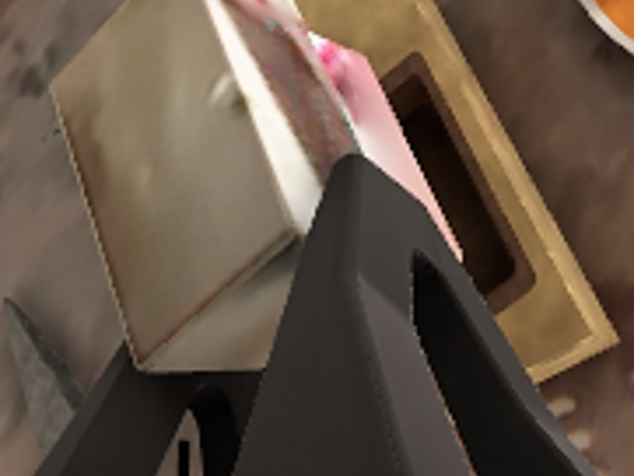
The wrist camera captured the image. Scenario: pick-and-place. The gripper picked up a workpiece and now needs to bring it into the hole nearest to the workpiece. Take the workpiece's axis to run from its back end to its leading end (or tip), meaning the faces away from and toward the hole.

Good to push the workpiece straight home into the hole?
No. Swing the workpiece's back end 5 degrees up in the image and 6 degrees towards the camera, pivoting on its leading end. Then push it straight in.
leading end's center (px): [363, 193]
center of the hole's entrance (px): [410, 207]
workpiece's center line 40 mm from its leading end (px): [198, 170]
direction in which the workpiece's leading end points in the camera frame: [0.59, 0.24, 0.77]
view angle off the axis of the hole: 22 degrees
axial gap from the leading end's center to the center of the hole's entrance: 18.7 mm
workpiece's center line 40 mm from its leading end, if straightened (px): [234, 151]
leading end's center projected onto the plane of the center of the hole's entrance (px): [408, 208]
